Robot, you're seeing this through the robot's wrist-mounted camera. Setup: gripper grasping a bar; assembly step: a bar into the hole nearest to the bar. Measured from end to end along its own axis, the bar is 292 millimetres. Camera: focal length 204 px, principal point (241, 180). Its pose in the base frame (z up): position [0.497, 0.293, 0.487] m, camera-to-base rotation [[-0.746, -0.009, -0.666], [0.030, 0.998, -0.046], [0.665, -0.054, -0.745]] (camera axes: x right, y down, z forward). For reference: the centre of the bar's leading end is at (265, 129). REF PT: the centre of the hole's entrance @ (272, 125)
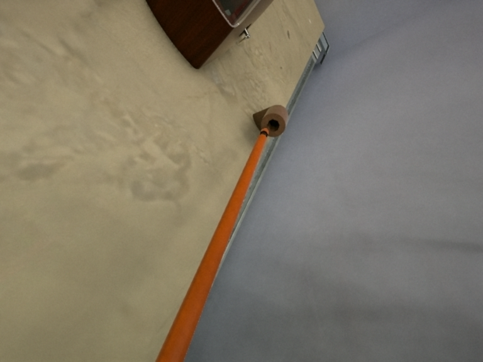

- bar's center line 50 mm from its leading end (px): (257, 149)
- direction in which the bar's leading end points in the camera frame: [0.25, -0.57, 0.78]
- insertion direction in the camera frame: [0.26, -0.55, 0.79]

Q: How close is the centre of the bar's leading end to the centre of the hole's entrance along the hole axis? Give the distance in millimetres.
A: Hard to tell at this size: about 2 to 29 mm. A closer look would help.
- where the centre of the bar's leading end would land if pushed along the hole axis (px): (267, 126)
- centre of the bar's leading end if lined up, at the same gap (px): (271, 128)
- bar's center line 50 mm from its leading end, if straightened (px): (257, 147)

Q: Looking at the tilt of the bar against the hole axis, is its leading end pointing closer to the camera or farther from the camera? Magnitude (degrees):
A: closer, 1°

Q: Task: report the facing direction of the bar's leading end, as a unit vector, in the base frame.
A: [-0.70, -0.60, -0.38]

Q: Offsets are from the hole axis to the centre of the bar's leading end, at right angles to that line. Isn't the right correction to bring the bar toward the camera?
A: Yes

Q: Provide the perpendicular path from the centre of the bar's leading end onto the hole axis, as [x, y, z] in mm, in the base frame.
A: [-3.2, -0.1, 6.1]

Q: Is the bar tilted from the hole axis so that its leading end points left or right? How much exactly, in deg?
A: left, 1°

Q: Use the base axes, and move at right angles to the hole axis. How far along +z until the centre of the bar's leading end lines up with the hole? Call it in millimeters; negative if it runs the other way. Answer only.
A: 6.1
